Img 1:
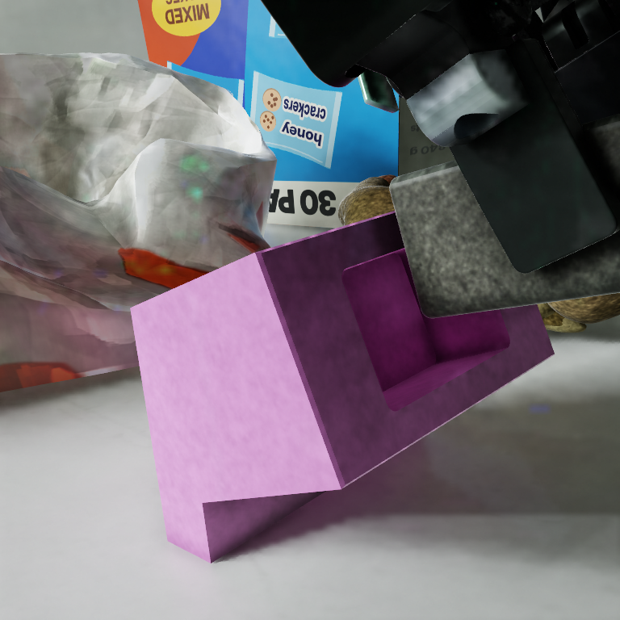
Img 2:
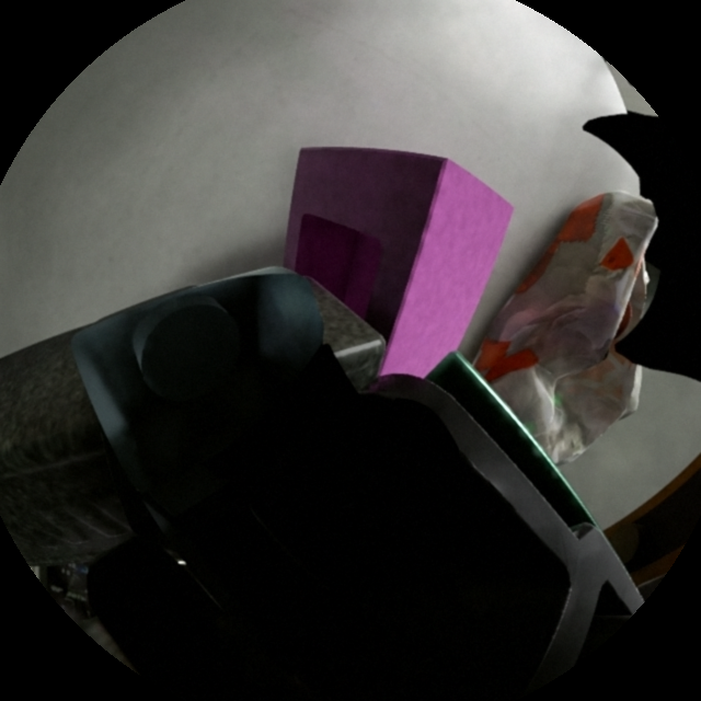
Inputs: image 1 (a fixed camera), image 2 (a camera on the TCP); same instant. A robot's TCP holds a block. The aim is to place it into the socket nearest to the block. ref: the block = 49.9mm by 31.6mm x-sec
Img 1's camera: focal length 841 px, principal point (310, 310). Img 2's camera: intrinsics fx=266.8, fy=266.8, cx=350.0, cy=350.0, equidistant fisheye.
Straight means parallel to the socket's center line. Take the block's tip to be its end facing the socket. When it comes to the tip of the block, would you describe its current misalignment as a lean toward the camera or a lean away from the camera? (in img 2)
Toward
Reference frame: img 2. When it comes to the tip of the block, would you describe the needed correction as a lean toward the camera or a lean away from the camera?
Away
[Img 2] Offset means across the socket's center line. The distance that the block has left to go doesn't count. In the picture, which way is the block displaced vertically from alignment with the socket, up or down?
Down
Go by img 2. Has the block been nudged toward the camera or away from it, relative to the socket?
Toward it
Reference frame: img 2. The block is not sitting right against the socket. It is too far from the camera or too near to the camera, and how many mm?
Too near to the camera, by 3.0 mm.
